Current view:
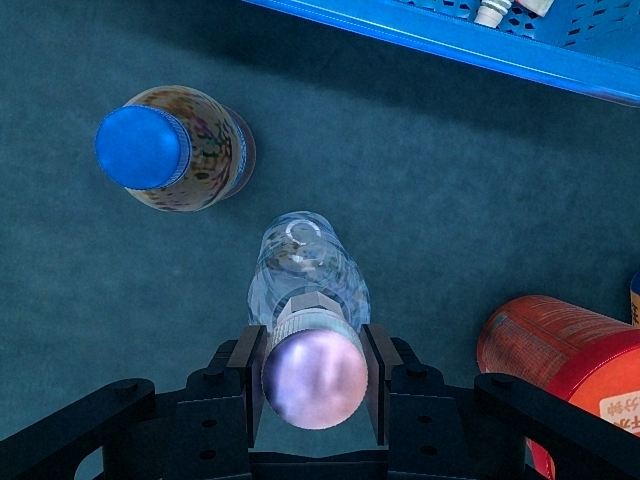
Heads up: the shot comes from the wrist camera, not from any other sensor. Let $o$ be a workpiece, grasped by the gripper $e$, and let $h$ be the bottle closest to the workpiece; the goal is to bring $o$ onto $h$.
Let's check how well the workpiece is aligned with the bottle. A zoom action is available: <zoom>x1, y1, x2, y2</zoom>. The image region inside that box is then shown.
<zoom>210, 280, 390, 460</zoom>
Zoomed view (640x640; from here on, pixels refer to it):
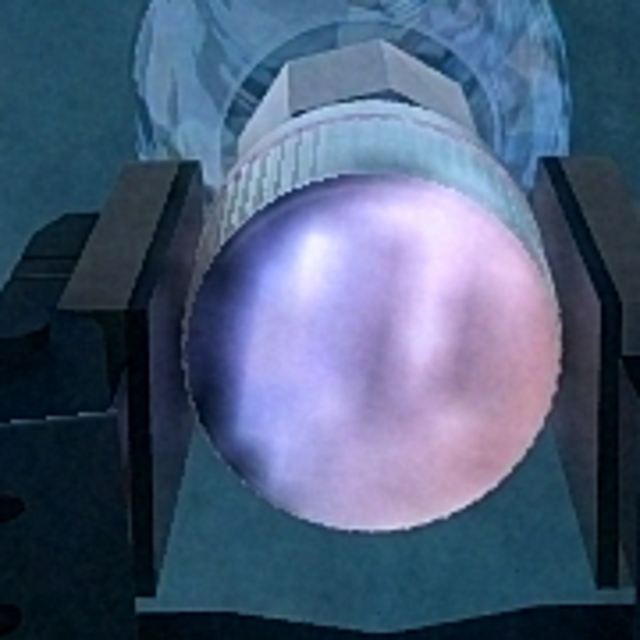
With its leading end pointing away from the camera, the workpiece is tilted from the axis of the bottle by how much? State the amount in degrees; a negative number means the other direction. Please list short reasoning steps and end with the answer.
If it were straight, the workpiece would be seen about 25° from end-on
It's seen about 20° from end-on
Its tail end leans 25 - 20 = 5° nearer to the camera, so its leading end points further from the camera
=> 5
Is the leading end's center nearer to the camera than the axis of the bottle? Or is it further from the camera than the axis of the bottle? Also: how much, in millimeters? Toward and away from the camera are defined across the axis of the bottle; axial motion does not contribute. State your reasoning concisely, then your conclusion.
Leading end at [370, 267], bottle at [369, 216]
Gap along the axis ≈ 9.9 mm
Pushed straight on, it lands at [365, 224]
Its miss has a component of 7.6 px further from the camera
Scale that way ≈ 9.38 px/mm
Offset = 7.6 / 9.38 = 0.8 mm
=> Further, 0.8 mm
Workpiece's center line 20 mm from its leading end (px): [372, 355]
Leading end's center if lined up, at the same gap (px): [375, 259]
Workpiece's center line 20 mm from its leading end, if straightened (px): [385, 374]
